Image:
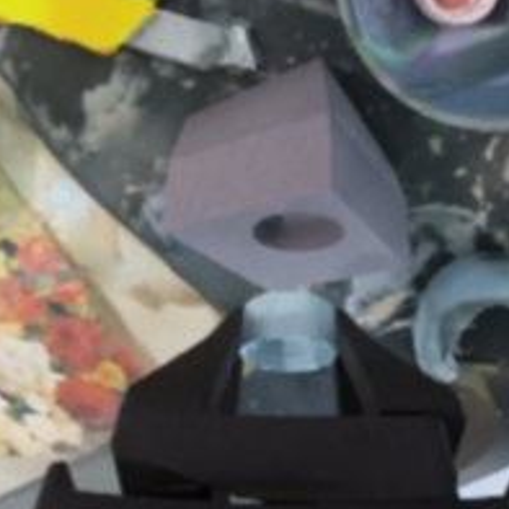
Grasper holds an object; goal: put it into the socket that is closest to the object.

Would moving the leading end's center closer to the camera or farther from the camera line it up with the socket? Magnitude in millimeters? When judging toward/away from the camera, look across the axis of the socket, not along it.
Can't tell exactly from this view: somewhere between 1.0 mm farther and 11.0 mm farther. I'd look again from closer, or from another side.
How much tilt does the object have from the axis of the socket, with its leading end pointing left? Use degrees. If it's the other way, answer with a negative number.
0.5
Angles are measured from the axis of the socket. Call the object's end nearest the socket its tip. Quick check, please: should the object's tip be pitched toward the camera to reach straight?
Yes
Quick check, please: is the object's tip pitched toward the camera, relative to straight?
No
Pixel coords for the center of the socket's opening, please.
[298, 233]
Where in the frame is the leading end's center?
[289, 310]
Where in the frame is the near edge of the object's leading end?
[288, 289]
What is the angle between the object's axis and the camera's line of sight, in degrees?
64.1
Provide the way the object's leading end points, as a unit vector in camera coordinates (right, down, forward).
[-0.01, -0.83, 0.56]
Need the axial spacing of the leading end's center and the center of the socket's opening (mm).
30.8
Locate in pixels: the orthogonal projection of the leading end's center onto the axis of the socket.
[297, 315]
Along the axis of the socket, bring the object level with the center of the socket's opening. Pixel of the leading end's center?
[290, 226]
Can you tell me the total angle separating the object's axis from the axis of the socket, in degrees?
8.7
